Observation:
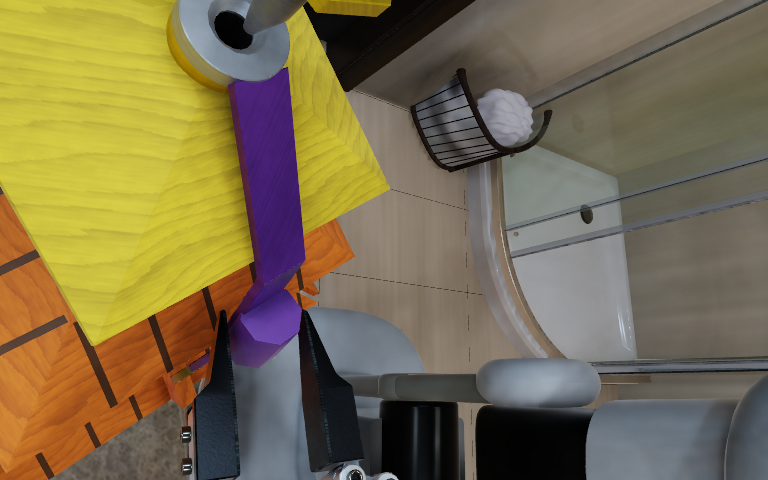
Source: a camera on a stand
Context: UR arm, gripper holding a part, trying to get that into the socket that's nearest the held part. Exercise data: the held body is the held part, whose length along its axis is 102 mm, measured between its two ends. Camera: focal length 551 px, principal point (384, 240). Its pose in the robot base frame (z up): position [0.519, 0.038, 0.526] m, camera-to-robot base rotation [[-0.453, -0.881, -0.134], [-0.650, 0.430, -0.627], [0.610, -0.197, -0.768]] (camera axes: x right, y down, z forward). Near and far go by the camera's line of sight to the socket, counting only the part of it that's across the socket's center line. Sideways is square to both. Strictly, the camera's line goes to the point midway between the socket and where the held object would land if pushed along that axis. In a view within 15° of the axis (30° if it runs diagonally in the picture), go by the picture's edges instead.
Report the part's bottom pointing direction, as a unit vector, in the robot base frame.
[-0.01, 0.07, -1.00]
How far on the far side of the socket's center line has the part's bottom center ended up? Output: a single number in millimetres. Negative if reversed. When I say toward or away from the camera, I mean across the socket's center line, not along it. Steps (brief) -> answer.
Bottom at (249, 28), socket at (238, 25)
Gap along the axis ≈ 3.8 mm
Pushed straight in, it lands at (243, 35)
Its miss has a component of 4.2 px toward the camera
Scale that way ≈ 3.02 px/mm
Offset = 4.2 / 3.02 = 1.4 mm
So: -1.4
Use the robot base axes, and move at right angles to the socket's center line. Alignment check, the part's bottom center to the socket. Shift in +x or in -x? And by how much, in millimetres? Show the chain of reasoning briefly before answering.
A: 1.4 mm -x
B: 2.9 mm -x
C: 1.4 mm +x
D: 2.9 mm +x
Move right ≈ -2.5 mm, along [-0.89, -0.46, 0.00]
Move away from the camera ≈ 1.4 mm, along [0.46, -0.89, 0.00]
x: -2.5 × -0.89 + 1.4 × 0.46 = 2.9 mm
So: D
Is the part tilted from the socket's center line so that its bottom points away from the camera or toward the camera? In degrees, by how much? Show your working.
If it were straight, the part would be seen about 40° from end-on
It's seen about 44° from end-on
Its top leans 44 - 40 = 4° away from the camera, so its bottom points toward the camera
So: 4 degrees toward
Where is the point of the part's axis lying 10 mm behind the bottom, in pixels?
(269, 7)
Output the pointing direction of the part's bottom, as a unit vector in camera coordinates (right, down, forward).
[-0.65, 0.23, 0.72]
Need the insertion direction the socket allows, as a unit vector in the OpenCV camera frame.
[-0.61, 0.20, 0.77]
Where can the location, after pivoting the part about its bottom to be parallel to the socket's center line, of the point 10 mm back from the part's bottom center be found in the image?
(267, 7)
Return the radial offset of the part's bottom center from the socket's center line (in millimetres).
2.9
